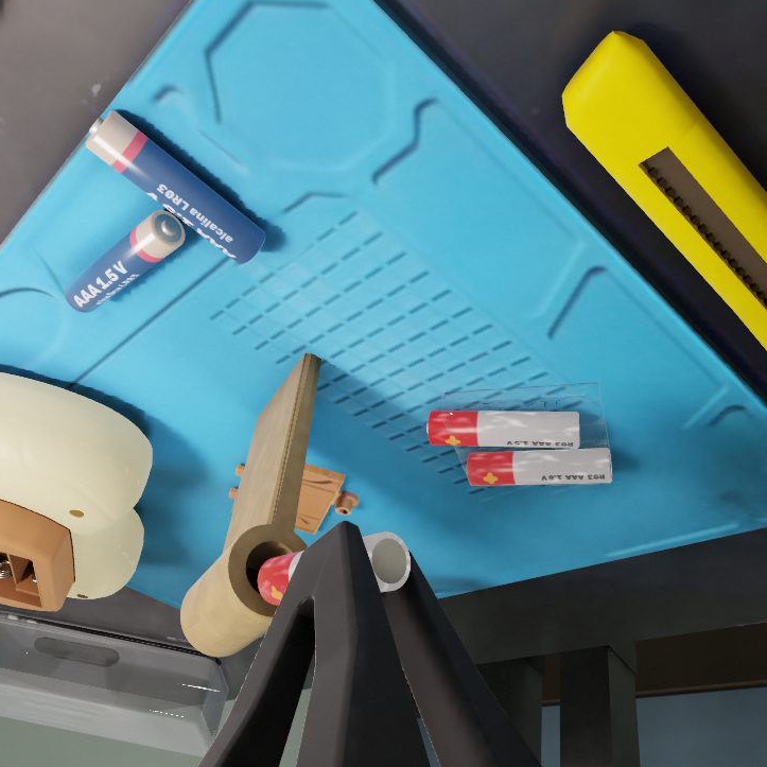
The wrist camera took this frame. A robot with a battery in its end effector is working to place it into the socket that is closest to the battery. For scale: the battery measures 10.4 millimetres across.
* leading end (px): [274, 581]
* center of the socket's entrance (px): [272, 569]
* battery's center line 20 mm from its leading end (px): [321, 573]
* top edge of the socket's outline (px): [275, 541]
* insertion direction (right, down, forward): [-0.44, 0.53, 0.73]
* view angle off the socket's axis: 26°
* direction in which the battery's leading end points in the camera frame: [-0.57, 0.34, 0.75]
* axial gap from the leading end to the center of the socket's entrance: 3.3 mm
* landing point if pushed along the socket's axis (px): [269, 585]
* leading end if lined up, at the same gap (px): [277, 565]

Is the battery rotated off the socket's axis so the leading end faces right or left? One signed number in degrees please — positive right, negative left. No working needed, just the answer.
-9

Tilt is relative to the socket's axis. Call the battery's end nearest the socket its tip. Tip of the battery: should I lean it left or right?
Right.

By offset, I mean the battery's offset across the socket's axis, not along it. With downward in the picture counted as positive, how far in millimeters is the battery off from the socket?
+3.8 mm

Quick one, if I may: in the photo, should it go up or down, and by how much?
Up, 3.8 mm

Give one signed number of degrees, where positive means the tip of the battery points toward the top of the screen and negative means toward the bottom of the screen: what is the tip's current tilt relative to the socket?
9

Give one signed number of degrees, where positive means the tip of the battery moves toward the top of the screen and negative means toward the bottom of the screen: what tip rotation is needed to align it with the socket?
-9

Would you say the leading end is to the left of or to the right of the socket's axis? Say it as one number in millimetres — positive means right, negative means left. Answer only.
-0.4
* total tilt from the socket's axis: 13°
